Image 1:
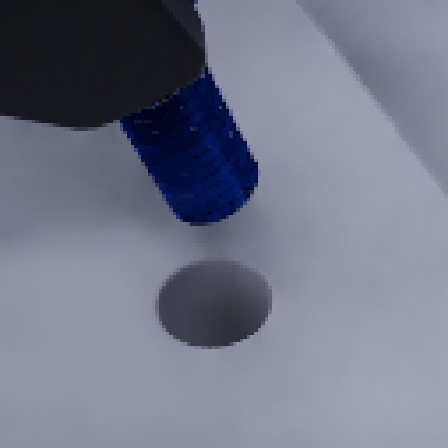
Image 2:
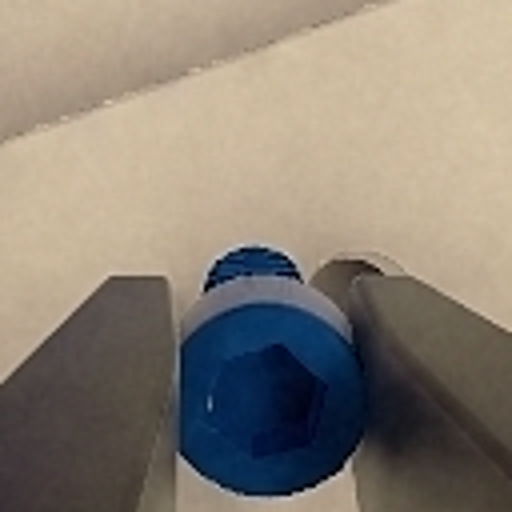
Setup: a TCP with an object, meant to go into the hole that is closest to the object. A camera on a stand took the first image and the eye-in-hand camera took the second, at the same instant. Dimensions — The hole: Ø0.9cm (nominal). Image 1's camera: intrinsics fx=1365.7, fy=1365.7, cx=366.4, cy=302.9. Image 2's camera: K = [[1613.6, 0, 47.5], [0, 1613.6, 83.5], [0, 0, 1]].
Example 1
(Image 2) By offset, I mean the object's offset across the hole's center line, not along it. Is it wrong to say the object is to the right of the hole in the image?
Yes
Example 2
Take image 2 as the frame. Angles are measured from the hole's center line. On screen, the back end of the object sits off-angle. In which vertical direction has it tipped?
Down
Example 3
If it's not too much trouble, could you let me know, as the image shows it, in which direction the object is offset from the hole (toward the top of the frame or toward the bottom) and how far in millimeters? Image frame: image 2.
Toward the top of the frame, 1.0 mm
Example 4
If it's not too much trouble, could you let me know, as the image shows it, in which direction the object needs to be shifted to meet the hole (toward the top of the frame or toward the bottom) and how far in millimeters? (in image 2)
Toward the bottom of the frame, 1.0 mm
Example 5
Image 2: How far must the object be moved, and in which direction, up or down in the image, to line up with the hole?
1.0 mm down
